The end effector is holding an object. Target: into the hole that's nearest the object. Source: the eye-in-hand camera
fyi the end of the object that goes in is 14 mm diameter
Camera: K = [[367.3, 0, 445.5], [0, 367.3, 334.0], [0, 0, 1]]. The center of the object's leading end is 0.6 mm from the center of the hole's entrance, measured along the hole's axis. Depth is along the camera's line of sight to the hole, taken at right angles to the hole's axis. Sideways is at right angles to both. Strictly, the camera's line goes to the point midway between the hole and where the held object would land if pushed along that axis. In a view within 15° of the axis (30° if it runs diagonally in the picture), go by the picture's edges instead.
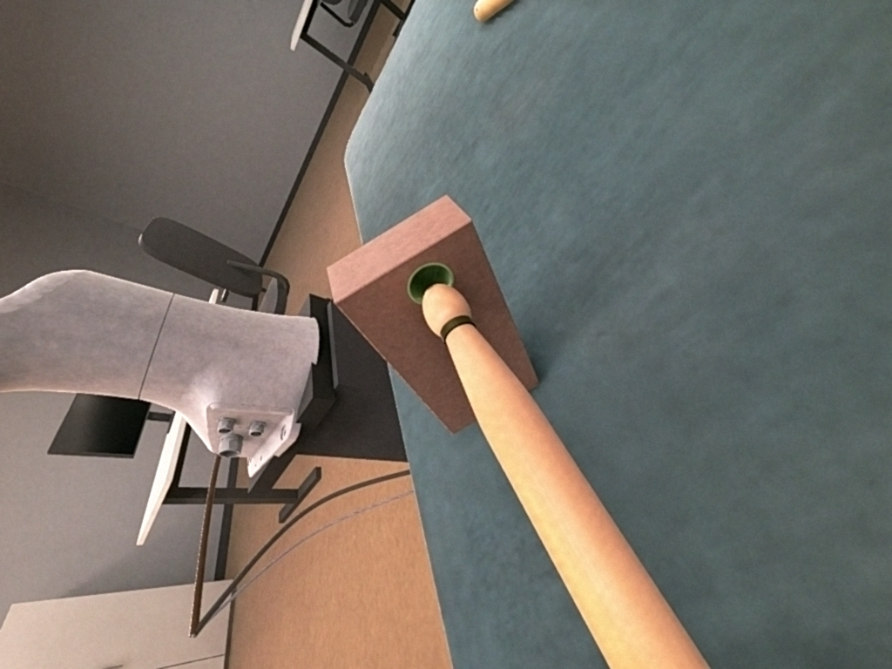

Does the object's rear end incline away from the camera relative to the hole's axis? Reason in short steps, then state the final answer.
If it were straight, the object would be seen about 37° from end-on
It's seen about 49° from end-on
Its rear end leans 49 - 37 = 12° away from the camera, so its leading end points toward the camera
=> Yes
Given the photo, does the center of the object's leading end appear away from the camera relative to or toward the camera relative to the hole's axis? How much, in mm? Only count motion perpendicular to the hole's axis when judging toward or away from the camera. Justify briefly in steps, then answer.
Leading end at [433, 289], hole at [430, 284]
Gap along the axis ≈ 0.6 mm
Pushed straight in, it lands at [432, 288]
Its miss has a component of 4.3 px away from the camera
Scale that way ≈ 2.45 px/mm
Offset = 4.3 / 2.45 = 1.8 mm
=> 1.8 mm away
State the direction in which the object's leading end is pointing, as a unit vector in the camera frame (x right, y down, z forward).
[-0.41, -0.72, 0.55]
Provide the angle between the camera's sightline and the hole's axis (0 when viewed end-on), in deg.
36
